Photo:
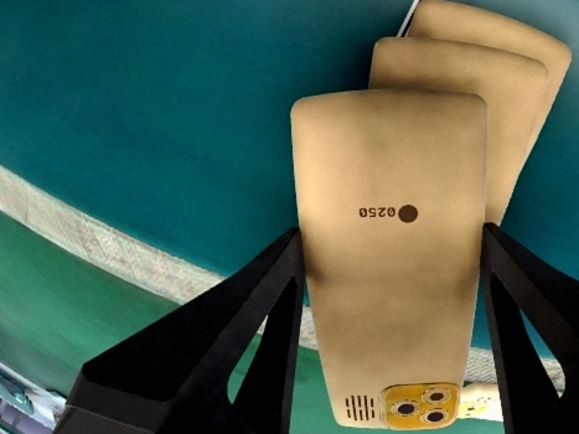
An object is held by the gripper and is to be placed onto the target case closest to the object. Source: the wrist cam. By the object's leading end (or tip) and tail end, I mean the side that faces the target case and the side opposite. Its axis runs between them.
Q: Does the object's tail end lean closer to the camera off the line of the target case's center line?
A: yes
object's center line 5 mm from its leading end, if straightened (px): (393,310)
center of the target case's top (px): (430,237)
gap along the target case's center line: 21.2 mm

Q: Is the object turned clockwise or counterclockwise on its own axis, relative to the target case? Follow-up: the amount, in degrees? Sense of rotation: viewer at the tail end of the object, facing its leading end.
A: counterclockwise, 8°

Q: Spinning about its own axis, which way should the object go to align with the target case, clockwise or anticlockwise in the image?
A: It should go clockwise.
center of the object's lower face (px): (393,298)
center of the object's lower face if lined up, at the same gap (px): (436,282)

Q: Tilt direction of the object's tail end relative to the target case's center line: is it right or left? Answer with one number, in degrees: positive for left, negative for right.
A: -1

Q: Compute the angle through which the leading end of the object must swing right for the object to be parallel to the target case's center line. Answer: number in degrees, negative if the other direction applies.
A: 1

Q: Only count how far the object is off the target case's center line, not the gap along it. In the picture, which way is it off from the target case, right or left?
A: left

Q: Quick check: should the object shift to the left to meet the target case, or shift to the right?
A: It should shift to the right.
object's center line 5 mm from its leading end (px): (393,307)
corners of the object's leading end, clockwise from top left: (288,93), (488,88), (460,414), (332,418)
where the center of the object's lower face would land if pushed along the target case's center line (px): (392,253)

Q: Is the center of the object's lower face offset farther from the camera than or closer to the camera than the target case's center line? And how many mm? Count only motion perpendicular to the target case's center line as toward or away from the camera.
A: farther, 6.6 mm
